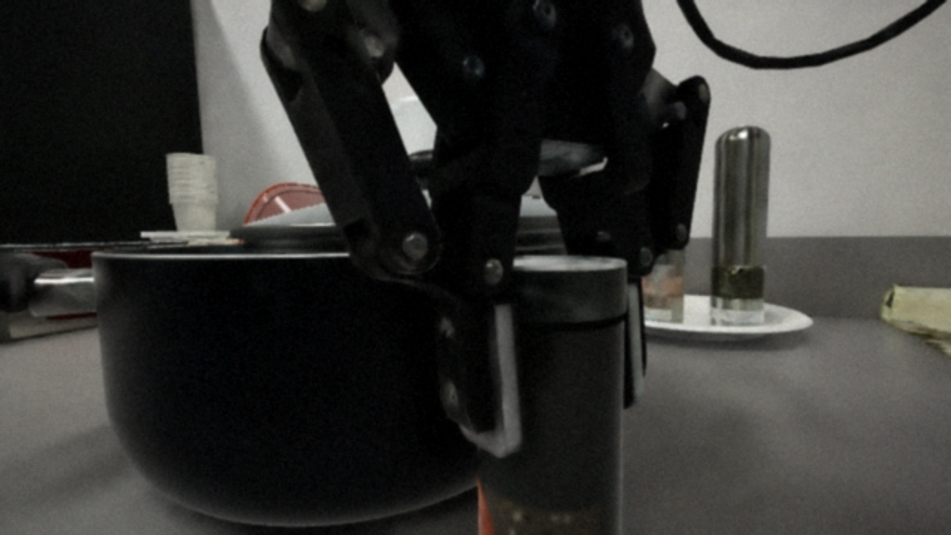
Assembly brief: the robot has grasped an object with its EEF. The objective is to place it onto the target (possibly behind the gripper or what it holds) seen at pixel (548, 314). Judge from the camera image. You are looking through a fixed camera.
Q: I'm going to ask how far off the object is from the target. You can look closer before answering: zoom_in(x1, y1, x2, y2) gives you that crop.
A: zoom_in(350, 160, 660, 470)
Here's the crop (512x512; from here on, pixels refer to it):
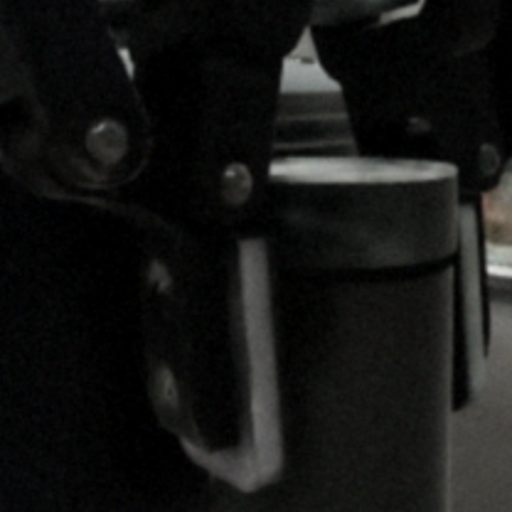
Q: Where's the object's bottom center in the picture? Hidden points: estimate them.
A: x=328, y=241
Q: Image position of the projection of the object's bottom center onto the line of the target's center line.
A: x=327, y=242
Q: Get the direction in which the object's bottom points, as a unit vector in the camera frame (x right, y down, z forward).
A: [0.01, 1.00, 0.08]
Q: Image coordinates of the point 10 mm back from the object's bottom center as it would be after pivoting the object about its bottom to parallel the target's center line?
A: x=328, y=182
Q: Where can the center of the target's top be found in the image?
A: x=327, y=255
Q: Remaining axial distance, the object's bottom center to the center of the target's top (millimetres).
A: 2.2 mm
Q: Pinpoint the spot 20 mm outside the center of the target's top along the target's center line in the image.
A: x=327, y=135
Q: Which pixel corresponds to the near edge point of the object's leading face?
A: x=328, y=267
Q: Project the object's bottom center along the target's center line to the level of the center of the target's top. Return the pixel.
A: x=328, y=254
